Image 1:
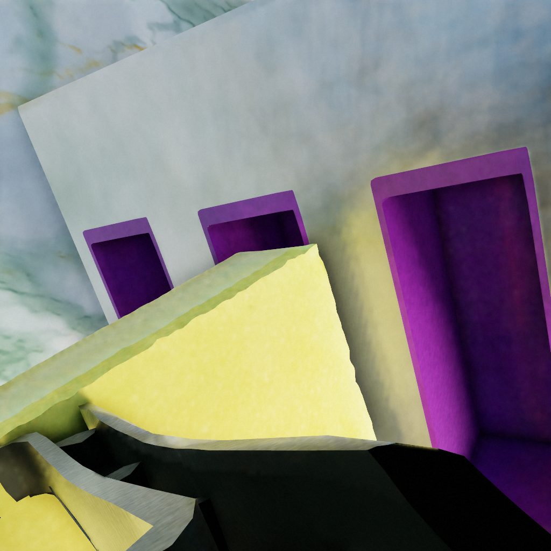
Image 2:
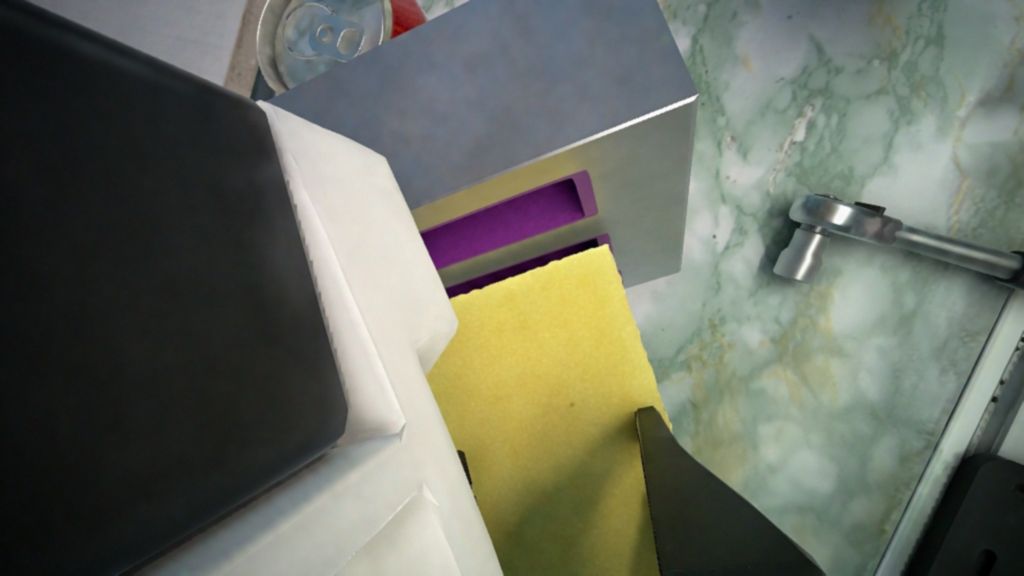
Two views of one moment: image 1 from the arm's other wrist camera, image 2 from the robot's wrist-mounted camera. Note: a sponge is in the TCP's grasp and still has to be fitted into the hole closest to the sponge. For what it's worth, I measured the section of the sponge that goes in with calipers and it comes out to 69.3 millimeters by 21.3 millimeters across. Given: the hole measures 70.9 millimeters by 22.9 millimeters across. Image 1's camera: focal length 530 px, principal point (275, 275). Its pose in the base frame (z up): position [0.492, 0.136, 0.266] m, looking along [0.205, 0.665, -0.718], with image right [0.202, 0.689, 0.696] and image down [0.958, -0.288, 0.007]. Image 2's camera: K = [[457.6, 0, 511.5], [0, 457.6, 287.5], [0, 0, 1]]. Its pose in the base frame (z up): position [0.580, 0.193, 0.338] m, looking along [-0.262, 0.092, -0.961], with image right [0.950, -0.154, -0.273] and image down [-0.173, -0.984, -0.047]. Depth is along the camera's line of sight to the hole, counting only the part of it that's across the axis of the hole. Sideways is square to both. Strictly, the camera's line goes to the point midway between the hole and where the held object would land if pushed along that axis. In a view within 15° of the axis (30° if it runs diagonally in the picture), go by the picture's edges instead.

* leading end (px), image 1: (328, 397)
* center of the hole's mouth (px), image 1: (295, 368)
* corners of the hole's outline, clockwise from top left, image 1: (205, 223), (296, 209), (379, 503), (294, 486)
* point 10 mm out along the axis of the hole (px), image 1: (272, 395)
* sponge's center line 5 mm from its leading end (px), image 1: (313, 411)
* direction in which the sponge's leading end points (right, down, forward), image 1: [0.65, -0.42, 0.63]
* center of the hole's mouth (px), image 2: (502, 281)
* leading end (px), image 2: (507, 282)
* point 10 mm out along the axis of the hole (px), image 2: (509, 308)
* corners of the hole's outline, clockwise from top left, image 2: (397, 304), (596, 237), (605, 259), (428, 317)
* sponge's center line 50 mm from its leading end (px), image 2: (553, 434)
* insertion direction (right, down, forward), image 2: [-0.22, -0.92, 0.32]
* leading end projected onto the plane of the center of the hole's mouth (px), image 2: (505, 271)
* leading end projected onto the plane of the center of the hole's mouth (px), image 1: (336, 386)
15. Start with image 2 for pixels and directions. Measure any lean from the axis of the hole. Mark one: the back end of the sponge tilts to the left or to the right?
right
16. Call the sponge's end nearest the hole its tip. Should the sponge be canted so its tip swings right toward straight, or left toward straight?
Right
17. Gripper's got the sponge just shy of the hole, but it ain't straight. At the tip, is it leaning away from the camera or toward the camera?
Toward
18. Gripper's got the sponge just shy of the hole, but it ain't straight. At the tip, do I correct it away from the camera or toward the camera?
Away
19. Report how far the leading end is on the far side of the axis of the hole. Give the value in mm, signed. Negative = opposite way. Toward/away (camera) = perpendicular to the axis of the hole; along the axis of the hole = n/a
-9.7
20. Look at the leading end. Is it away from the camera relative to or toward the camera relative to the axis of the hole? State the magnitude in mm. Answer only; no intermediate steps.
toward, 9.7 mm
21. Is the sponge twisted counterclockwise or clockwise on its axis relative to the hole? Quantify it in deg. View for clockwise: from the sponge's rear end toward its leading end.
counterclockwise, 1°
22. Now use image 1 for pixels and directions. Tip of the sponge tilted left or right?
Right
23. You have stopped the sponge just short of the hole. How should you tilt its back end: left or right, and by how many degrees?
Right, 8°
